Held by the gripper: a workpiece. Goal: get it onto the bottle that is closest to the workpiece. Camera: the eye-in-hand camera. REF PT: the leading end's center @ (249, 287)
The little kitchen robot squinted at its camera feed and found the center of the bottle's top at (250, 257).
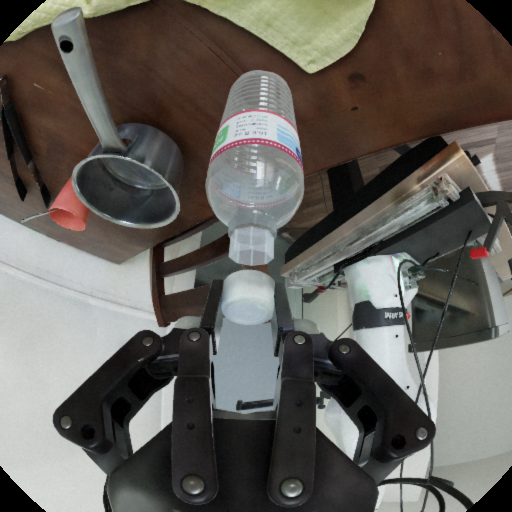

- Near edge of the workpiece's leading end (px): (250, 269)
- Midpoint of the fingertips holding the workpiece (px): (249, 293)
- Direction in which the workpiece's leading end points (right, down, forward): [0.01, -0.68, 0.73]
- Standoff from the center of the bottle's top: 14.2 mm
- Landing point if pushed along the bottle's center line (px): (250, 264)
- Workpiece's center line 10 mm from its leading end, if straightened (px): (248, 304)
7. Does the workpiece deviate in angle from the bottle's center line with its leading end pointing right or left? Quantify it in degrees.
1° left
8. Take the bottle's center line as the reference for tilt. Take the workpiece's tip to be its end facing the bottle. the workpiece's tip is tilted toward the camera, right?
no
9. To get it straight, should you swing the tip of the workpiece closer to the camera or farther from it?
closer
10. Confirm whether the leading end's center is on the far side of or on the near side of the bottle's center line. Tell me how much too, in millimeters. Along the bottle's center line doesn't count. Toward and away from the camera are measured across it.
9.5 mm to the far side
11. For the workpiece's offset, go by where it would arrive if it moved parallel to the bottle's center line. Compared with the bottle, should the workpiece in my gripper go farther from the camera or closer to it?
It should go closer to the camera.
